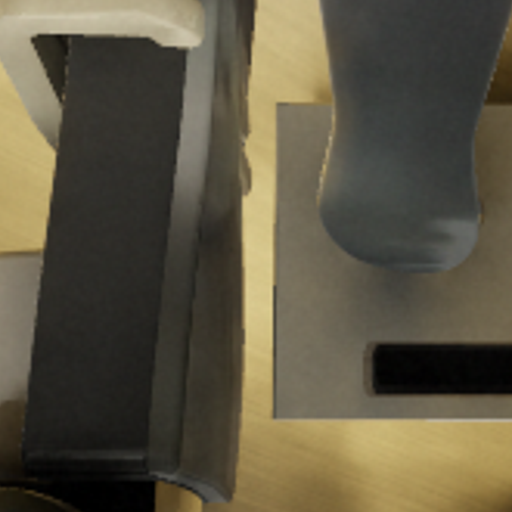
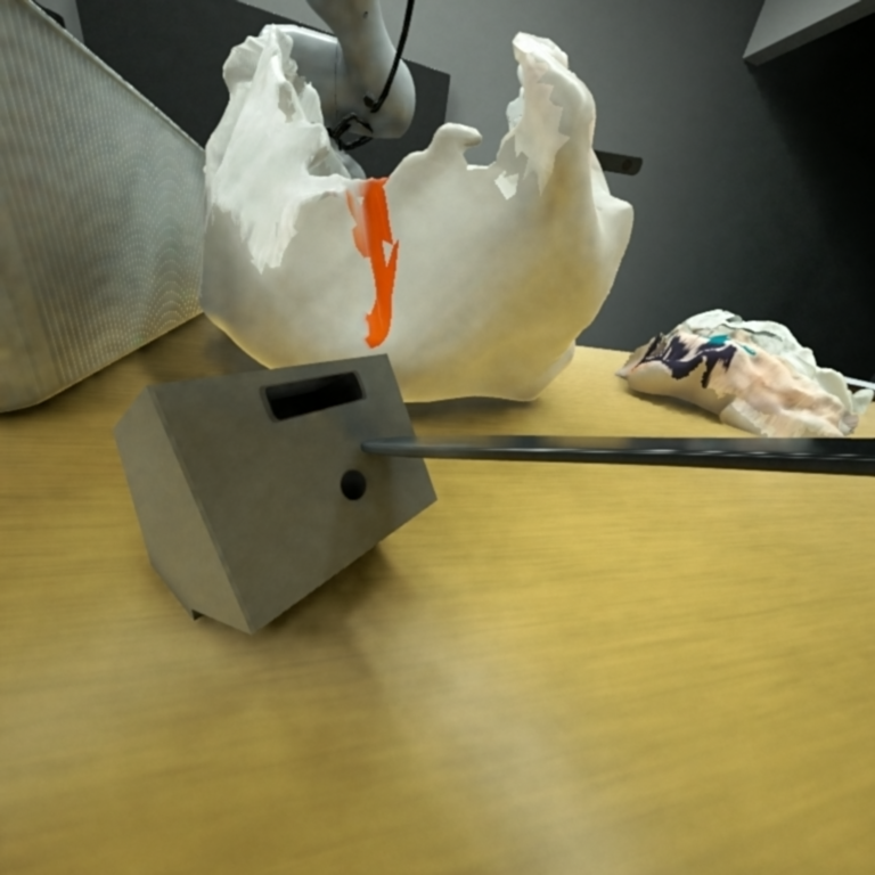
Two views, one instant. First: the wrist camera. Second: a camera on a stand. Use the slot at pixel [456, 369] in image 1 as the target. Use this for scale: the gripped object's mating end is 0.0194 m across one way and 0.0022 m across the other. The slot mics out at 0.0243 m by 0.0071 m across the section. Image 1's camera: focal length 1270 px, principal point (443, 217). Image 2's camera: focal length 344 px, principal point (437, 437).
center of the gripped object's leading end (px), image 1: (398, 264)
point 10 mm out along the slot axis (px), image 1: (459, 374)
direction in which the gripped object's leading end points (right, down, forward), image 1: [-0.05, 0.25, 0.97]
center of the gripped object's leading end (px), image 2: (370, 443)
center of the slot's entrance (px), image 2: (319, 393)
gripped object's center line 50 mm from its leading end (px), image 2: (575, 448)
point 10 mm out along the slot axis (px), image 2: (345, 380)
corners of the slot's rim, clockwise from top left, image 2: (262, 387), (354, 371), (364, 398), (275, 421)
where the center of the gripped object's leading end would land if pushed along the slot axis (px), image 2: (369, 444)
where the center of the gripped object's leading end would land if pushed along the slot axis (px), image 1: (398, 264)
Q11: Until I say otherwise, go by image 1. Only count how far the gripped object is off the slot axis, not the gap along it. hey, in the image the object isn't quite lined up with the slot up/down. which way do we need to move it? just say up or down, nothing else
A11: down
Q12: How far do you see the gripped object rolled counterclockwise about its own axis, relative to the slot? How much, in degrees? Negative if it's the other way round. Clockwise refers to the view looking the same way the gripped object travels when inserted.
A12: -9
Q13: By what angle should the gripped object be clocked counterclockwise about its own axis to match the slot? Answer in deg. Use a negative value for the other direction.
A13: 9
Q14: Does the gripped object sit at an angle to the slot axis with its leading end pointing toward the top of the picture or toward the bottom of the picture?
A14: down
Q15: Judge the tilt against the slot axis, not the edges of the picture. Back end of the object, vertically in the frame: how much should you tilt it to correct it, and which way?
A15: 11°, down
